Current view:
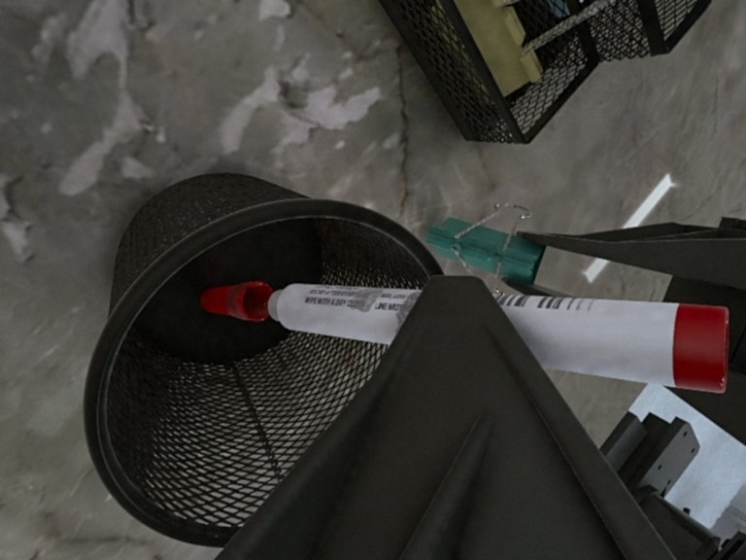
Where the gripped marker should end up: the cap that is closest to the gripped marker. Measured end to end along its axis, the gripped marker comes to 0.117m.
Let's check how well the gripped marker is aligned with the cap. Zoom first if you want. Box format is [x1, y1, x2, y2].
[180, 200, 350, 370]
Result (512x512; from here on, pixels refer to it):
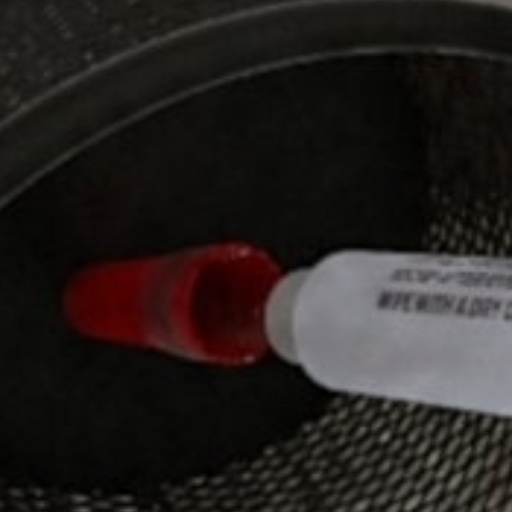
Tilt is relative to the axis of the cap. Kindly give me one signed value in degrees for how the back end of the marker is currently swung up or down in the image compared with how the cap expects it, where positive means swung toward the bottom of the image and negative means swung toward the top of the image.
+2.3°
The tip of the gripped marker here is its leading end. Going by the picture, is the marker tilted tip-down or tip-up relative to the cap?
tip-up
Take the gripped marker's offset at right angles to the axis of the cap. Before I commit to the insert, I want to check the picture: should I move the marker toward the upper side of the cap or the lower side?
Move it toward the upper side in the picture.
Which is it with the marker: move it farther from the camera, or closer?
Move it farther from the camera, 5.5 mm.
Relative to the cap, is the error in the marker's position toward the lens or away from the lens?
Toward the lens
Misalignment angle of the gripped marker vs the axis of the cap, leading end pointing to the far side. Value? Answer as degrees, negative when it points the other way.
-1.8
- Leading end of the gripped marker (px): (258, 311)
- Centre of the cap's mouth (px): (237, 304)
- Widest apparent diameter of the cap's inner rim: 108 px
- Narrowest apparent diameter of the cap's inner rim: 92 px
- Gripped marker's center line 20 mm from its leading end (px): (380, 323)
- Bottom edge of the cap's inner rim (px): (235, 358)
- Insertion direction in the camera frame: [-0.74, 0.02, 0.67]
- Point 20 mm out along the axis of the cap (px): (342, 307)
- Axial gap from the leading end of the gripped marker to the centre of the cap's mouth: 12.4 mm
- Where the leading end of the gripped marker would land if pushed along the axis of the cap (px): (195, 309)
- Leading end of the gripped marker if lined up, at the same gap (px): (300, 306)
